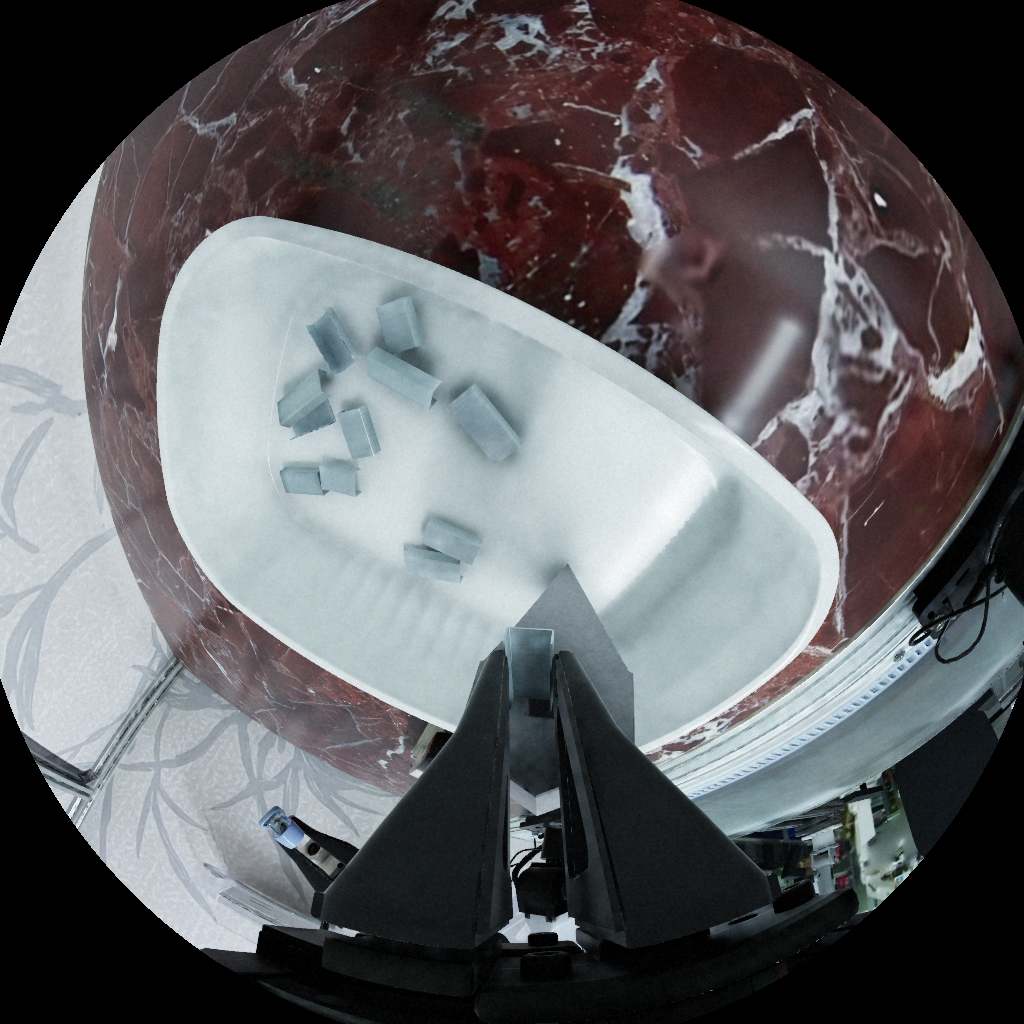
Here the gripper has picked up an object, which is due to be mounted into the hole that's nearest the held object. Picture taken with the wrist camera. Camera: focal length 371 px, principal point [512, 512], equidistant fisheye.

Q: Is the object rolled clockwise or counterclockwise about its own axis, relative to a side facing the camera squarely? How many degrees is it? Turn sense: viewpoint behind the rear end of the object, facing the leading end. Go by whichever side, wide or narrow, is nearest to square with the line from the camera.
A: clockwise, 9°
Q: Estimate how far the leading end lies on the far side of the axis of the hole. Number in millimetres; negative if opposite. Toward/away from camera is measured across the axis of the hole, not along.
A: -0.4
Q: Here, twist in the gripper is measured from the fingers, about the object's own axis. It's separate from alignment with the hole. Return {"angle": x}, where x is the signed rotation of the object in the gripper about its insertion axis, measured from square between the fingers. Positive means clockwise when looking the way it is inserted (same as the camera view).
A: {"angle": 10}
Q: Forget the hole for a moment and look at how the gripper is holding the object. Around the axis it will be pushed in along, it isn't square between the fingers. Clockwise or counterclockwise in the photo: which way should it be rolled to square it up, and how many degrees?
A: counterclockwise, 10 degrees
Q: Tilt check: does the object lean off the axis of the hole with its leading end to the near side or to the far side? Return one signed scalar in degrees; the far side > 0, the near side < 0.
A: -10
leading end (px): [531, 704]
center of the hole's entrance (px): [550, 706]
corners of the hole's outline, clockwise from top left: [528, 692], [576, 696], [574, 720], [523, 715]
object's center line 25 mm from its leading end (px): [529, 647]
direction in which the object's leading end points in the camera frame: [0.05, 0.93, 0.36]
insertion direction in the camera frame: [0.06, 0.86, 0.51]
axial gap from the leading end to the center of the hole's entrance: 2.1 mm
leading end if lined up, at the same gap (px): [550, 703]
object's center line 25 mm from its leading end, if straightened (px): [528, 658]
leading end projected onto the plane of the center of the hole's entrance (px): [531, 707]
